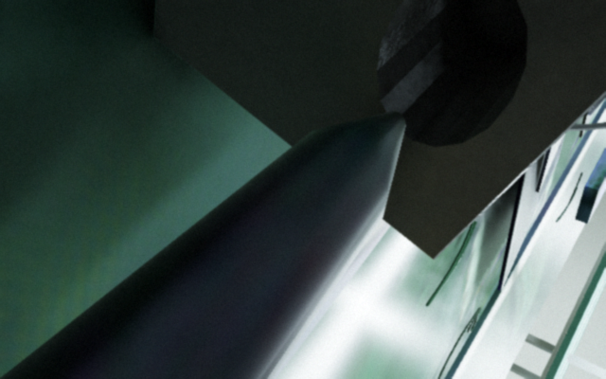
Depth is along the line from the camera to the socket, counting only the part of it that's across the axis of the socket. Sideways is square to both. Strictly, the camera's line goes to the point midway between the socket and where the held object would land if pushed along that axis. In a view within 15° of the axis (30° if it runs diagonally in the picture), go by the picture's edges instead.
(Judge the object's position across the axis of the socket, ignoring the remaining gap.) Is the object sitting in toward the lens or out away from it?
out
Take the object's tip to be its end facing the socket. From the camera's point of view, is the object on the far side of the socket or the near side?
The far side
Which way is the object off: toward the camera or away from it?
Away from the camera, 14.0 mm.
